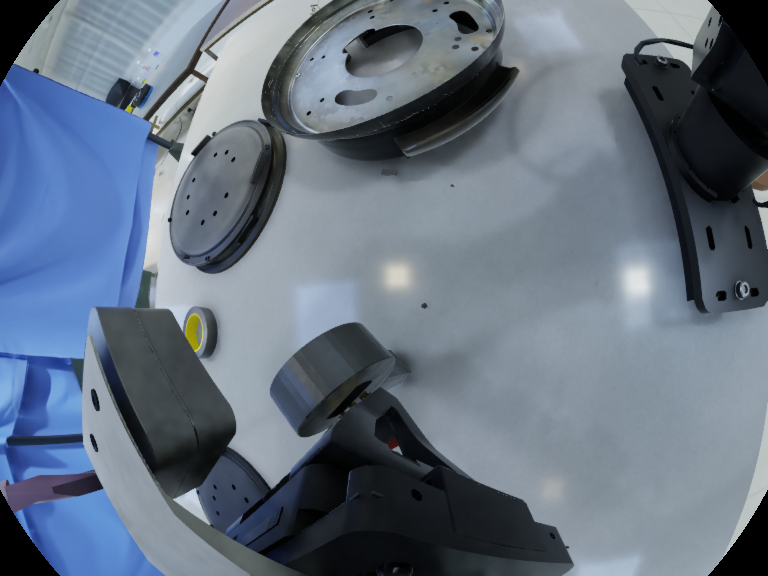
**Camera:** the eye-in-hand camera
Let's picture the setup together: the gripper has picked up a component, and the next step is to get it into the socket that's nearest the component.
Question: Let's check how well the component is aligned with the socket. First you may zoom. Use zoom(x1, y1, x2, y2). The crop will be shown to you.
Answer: zoom(300, 350, 440, 490)
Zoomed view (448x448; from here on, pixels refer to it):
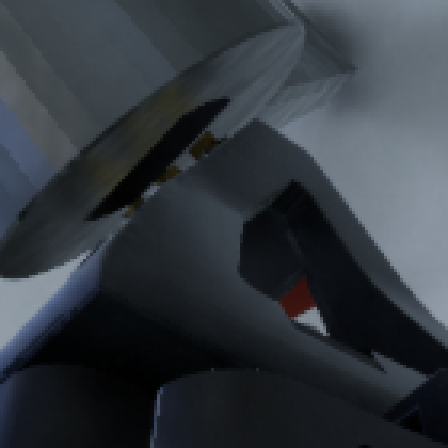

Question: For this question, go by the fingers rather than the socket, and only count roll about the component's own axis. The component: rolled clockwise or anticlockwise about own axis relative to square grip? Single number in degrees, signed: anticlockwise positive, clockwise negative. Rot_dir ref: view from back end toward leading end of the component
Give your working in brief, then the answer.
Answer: Across its leading end, its midline runs from (123, 215) to (207, 130)
Square in the fingers, that would run from (128, 212) to (203, 132)
So it's rolled about 10° clockwise
Answer: -10

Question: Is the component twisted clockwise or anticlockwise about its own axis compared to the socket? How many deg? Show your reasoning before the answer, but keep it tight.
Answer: Across its leading end, its midline runs from (123, 215) to (207, 130)
Matched to the socket, that would run from (127, 212) to (203, 132)
So it's rolled about 9° clockwise
Answer: clockwise, 9°

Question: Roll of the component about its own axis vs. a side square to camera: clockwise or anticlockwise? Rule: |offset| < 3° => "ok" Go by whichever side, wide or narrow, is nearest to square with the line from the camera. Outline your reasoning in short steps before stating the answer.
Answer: Across its leading end, its midline runs from (123, 215) to (207, 130)
Square to the camera, that would run from (117, 217) to (211, 130)
So it's rolled about 22° anticlockwise
Answer: anticlockwise

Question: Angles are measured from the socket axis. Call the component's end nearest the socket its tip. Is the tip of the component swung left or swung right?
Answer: It's swung left.

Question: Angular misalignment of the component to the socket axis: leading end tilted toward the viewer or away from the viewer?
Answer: toward

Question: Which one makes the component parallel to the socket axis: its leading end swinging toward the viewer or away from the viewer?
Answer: away

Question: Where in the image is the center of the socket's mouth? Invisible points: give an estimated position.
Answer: (157, 161)

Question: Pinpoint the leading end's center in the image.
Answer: (164, 174)

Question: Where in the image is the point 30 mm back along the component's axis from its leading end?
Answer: (298, 306)

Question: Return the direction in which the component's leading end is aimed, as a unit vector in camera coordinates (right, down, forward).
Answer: [-0.71, -0.64, 0.30]

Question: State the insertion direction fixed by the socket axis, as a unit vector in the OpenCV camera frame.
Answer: [-0.66, -0.63, 0.40]

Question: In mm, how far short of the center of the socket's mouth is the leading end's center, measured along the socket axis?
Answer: 1.3 mm

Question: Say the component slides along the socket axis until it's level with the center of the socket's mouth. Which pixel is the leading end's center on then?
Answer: (159, 168)

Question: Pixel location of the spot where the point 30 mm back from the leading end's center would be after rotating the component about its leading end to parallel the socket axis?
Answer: (289, 314)
